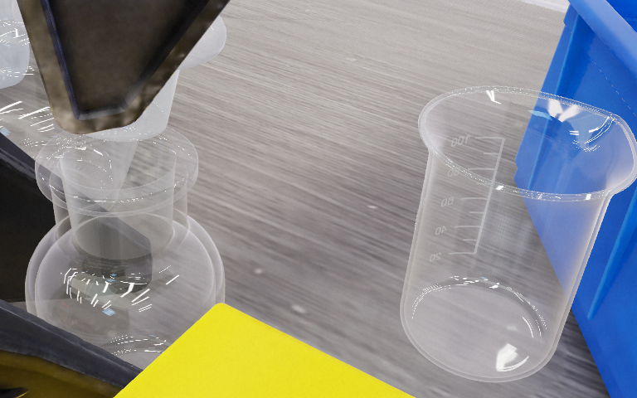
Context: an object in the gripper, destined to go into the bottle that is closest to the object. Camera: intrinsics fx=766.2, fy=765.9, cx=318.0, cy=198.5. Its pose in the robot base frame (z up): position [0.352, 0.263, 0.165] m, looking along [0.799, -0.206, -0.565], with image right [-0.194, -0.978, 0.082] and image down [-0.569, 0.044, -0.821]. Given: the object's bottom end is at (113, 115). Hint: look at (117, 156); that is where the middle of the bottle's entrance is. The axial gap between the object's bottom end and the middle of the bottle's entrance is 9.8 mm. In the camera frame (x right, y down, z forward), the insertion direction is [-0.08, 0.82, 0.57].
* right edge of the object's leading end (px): (167, 119)
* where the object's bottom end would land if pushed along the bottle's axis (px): (117, 156)
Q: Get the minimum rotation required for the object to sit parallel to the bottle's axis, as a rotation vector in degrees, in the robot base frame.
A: [-9, -1, 0]
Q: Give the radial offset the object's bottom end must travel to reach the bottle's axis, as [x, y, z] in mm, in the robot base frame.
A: [0.2, -0.1, 0.0]
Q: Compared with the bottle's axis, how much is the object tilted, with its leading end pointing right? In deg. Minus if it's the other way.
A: -9
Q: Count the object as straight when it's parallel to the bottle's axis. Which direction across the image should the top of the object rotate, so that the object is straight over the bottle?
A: Left
